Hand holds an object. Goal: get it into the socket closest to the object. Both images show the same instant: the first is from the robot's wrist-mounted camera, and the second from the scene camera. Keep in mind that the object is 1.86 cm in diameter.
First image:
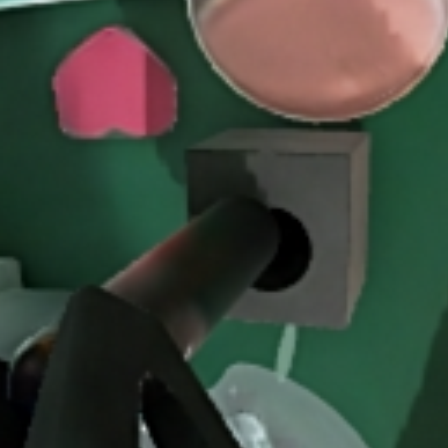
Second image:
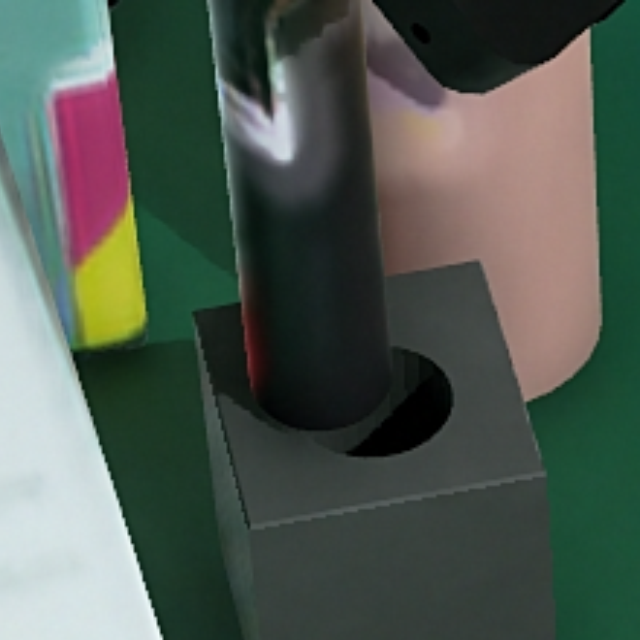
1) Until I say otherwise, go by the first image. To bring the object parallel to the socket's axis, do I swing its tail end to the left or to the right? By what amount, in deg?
0 degrees
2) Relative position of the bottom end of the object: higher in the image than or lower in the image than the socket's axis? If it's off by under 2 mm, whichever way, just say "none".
Higher
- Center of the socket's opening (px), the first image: (268, 249)
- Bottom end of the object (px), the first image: (241, 233)
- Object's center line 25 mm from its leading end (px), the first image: (214, 260)
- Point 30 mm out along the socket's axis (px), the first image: (238, 284)
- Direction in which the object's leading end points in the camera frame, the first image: [0.35, -0.28, 0.89]
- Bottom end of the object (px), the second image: (322, 383)
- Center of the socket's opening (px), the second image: (374, 401)
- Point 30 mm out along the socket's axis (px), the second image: (359, 234)
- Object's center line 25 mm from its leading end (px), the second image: (308, 245)
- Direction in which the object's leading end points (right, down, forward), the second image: [0.02, 0.69, 0.72]
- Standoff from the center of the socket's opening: 1 mm
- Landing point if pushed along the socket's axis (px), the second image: (322, 389)
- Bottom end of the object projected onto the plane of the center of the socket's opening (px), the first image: (243, 232)
